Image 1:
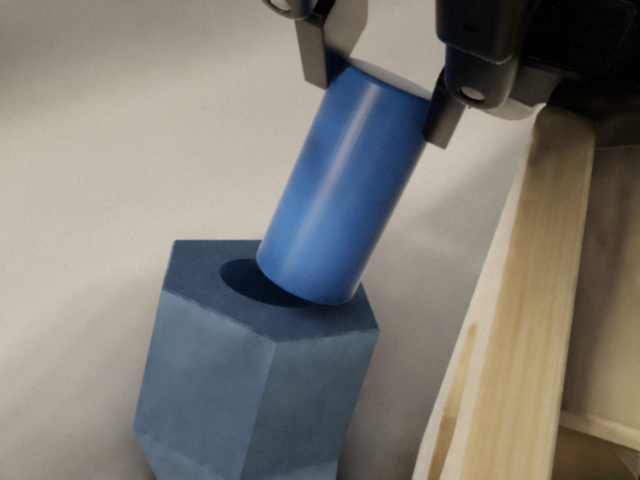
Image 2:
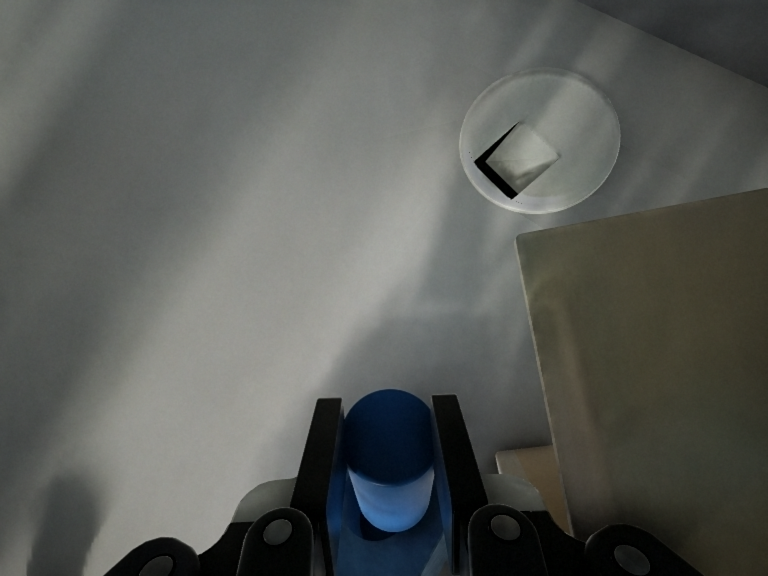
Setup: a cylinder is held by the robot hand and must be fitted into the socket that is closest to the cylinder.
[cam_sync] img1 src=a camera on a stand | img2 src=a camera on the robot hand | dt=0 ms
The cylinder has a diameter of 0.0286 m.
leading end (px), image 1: (303, 276)
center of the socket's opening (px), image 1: (272, 281)
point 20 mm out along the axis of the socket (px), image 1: (289, 214)
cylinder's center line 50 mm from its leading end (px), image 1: (380, 107)
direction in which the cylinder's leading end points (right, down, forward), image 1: [-0.39, 0.85, 0.35]
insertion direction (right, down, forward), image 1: [-0.26, 0.91, 0.32]
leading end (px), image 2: (393, 490)
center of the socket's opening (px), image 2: (375, 498)
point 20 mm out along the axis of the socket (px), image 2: (365, 483)
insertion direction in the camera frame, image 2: [0.18, 0.66, 0.73]
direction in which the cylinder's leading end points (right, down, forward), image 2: [0.04, 0.67, 0.74]
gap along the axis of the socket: 4.2 mm
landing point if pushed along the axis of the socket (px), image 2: (395, 493)
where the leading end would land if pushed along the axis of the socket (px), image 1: (300, 290)
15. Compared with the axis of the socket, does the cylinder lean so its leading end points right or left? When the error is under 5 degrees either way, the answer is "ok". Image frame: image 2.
left
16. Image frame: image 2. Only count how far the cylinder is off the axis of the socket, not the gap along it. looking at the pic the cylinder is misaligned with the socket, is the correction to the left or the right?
to the left
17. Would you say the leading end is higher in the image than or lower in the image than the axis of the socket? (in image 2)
higher
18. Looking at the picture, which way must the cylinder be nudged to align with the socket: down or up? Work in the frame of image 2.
Down
